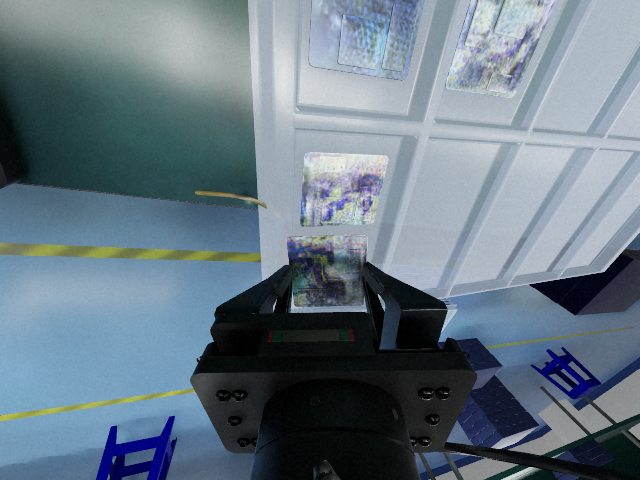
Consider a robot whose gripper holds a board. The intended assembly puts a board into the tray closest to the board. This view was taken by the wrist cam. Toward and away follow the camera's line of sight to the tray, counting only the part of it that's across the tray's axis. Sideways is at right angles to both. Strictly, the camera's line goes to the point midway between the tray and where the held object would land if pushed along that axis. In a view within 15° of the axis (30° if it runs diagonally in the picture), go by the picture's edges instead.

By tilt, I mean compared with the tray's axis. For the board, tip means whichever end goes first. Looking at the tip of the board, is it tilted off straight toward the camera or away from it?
Away
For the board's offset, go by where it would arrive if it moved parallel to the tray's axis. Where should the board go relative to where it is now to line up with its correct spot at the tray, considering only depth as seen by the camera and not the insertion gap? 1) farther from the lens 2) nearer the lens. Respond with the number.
2
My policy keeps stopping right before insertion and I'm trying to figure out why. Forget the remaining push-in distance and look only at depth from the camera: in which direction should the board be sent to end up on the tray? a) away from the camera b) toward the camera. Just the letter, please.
b
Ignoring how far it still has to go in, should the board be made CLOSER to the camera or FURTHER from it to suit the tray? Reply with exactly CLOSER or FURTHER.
CLOSER
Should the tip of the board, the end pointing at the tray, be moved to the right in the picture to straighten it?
No
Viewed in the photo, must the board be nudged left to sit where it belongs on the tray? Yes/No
No
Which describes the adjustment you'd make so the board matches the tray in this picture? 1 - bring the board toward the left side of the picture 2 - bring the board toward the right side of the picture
2
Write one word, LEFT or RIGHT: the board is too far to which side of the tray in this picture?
LEFT
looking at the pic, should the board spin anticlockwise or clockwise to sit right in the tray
clockwise
